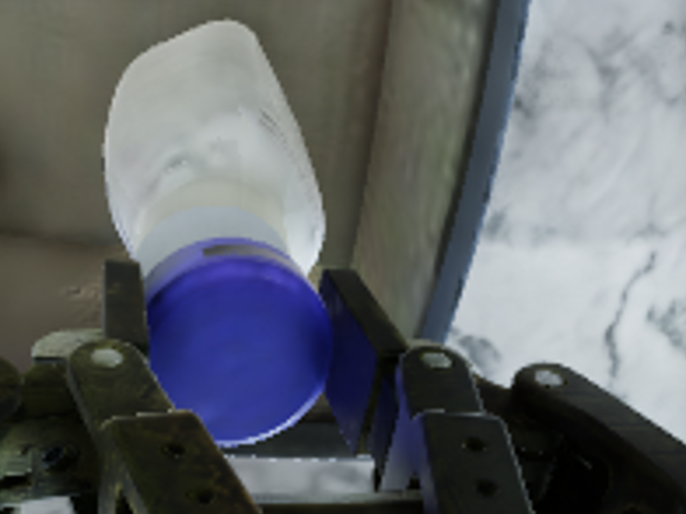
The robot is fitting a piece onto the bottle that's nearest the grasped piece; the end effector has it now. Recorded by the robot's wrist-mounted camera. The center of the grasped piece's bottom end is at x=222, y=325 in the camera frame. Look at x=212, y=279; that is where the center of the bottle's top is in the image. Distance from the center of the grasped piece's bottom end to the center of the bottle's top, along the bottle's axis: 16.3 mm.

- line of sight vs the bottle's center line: 28 deg

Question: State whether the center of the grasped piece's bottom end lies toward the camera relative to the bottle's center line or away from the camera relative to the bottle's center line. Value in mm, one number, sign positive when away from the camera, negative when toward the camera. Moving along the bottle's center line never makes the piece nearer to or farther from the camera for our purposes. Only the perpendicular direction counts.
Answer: 2.1
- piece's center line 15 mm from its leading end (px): x=233, y=357
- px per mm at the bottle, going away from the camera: 4.0

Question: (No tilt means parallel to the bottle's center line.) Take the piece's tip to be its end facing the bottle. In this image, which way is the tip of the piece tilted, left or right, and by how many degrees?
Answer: Left, 8 degrees
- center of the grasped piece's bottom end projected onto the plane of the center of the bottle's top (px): x=222, y=288
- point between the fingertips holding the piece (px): x=226, y=305

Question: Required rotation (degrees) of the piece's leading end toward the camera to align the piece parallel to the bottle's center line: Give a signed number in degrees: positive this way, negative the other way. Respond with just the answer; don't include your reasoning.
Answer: 6

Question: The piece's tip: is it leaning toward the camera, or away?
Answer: away
